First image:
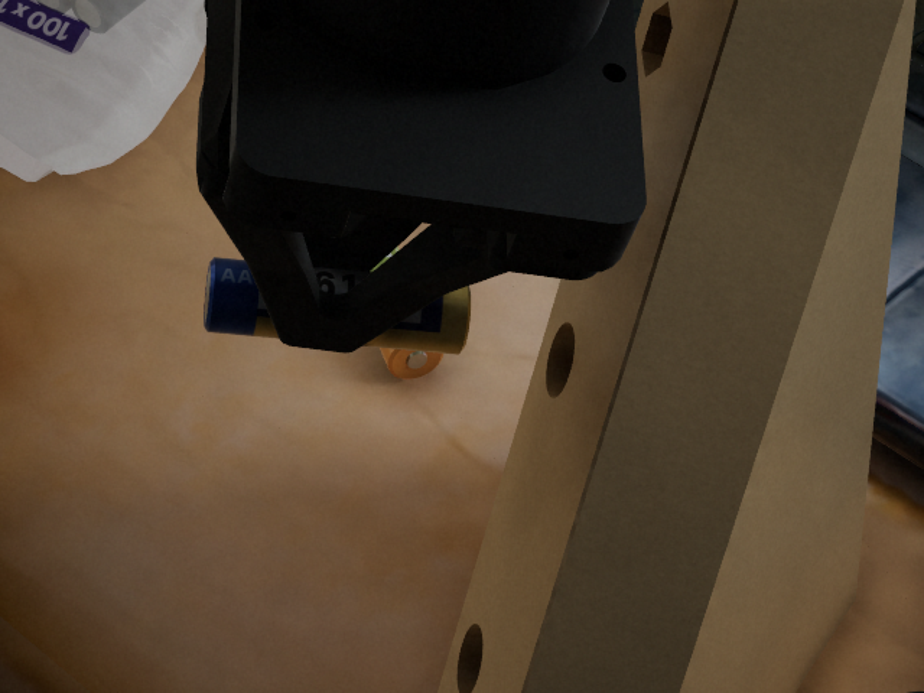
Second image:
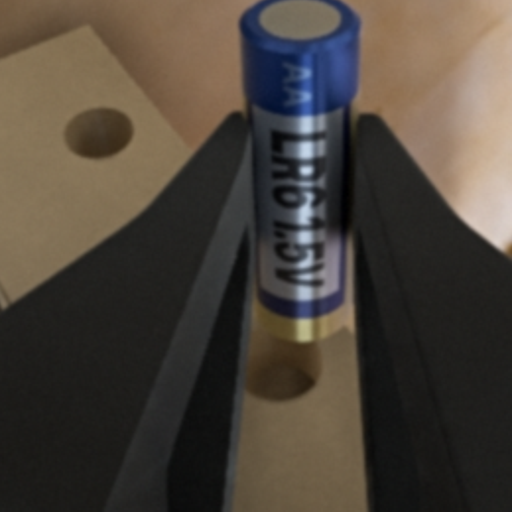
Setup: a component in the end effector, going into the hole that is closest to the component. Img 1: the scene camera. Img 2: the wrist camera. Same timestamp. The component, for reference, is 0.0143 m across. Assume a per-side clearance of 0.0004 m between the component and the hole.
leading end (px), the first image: [467, 318]
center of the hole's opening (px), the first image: [560, 360]
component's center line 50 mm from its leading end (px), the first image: [209, 294]
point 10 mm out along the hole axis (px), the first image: [512, 350]
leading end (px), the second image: [302, 310]
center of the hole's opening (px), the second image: [277, 362]
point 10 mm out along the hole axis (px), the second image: [276, 332]
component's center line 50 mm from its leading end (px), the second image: [300, 20]
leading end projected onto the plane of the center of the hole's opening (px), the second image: [302, 372]
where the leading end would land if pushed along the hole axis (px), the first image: [563, 337]

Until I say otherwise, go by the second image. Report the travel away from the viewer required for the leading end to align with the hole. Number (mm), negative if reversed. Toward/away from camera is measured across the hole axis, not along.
2.1

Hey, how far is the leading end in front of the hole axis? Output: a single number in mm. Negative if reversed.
2.1

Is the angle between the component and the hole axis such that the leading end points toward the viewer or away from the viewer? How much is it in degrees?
toward, 10°

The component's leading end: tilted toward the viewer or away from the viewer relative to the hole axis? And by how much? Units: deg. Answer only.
toward, 10°

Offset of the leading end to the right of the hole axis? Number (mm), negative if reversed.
4.0

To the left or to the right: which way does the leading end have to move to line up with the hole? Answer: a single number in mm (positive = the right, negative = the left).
-4.0
